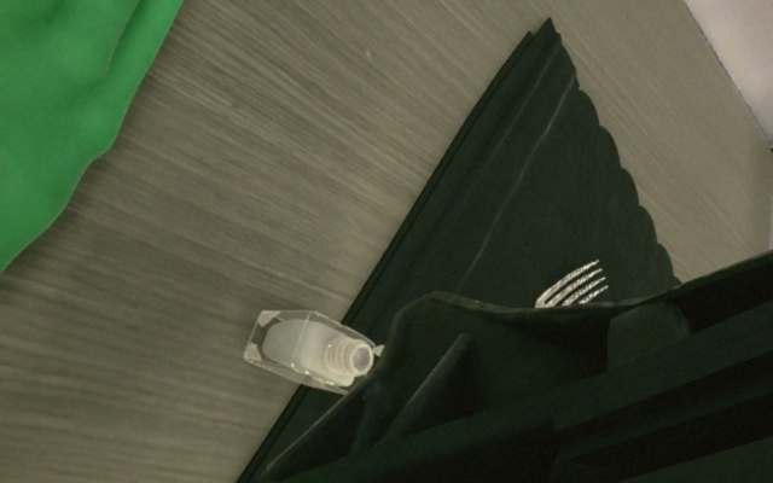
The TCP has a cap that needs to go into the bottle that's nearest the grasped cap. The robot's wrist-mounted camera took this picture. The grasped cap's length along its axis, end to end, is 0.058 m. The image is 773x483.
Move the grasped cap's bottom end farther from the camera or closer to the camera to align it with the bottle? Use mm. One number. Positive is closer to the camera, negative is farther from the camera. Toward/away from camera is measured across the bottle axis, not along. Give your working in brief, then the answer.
Leading end at (375, 350), bottle at (362, 358)
Gap along the axis ≈ 1.5 mm
Pushed straight in, it lands at (372, 349)
Its miss has a component of 9.4 px farther from the camera
Scale that way ≈ 2.33 px/mm
Offset = 9.4 / 2.33 = 4.0 mm
Final answer: +4.0
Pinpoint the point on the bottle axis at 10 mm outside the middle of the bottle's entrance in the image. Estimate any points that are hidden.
(383, 361)
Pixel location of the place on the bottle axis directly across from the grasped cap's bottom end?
(365, 359)
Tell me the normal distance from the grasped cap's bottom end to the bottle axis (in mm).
5.1
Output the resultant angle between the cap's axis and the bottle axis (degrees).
10
